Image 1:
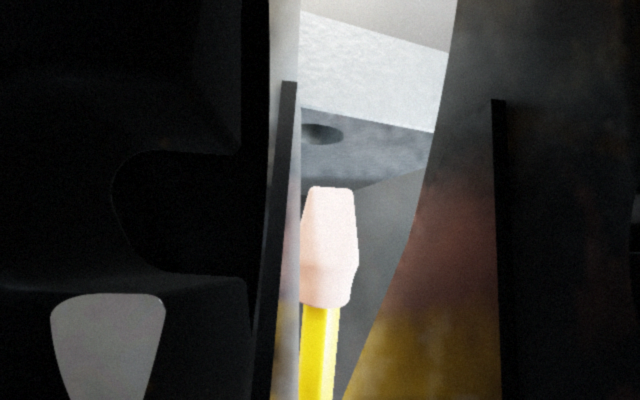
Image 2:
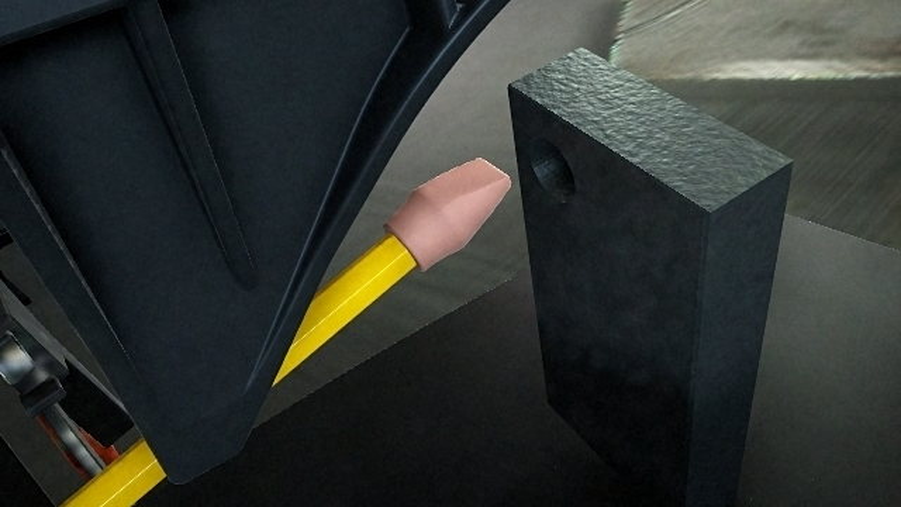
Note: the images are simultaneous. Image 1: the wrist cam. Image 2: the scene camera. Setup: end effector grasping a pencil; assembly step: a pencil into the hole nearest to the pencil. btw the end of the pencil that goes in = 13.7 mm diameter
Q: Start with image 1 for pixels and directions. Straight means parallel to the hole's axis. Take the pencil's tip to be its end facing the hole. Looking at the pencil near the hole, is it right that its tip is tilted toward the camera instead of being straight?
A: Yes
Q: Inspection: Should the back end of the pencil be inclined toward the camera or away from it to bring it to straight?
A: The back end should be inclined 12° toward the camera.
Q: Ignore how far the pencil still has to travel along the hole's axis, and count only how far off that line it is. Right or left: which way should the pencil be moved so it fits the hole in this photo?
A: left
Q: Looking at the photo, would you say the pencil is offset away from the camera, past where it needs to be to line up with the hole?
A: No
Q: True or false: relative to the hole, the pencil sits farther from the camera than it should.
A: False
